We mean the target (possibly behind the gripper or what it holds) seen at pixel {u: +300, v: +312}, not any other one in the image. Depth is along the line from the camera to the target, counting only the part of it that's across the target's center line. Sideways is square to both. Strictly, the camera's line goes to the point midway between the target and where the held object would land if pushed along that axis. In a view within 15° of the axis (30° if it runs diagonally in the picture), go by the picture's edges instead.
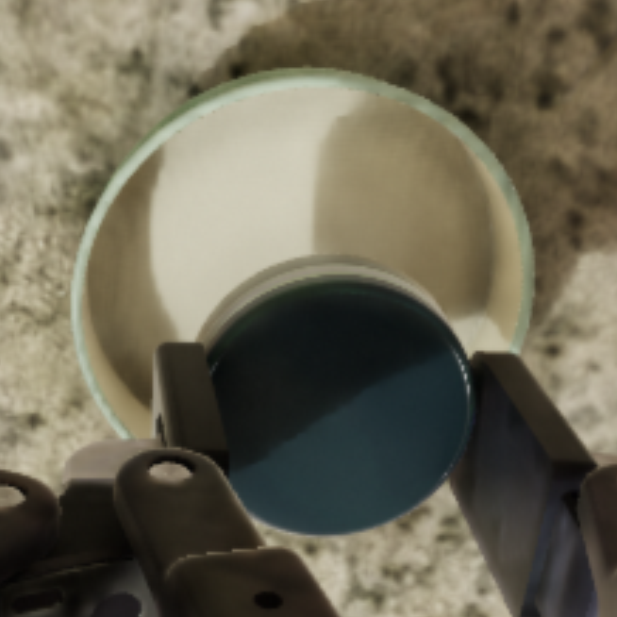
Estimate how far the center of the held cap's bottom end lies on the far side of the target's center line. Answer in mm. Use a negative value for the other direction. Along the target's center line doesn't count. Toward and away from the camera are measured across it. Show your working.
Leading end at (320, 380), target at (300, 312)
Gap along the axis ≈ 14.4 mm
Pushed straight in, it lands at (307, 342)
Its miss has a component of 31.2 px to the far side
Scale that way ≈ 5.71 px/mm
Offset = 31.2 / 5.71 = 5.5 mm
So: 5.5
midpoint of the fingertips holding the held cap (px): (322, 405)
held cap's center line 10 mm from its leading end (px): (329, 410)
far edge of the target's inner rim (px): (360, 489)
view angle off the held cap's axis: 26°
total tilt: 1°
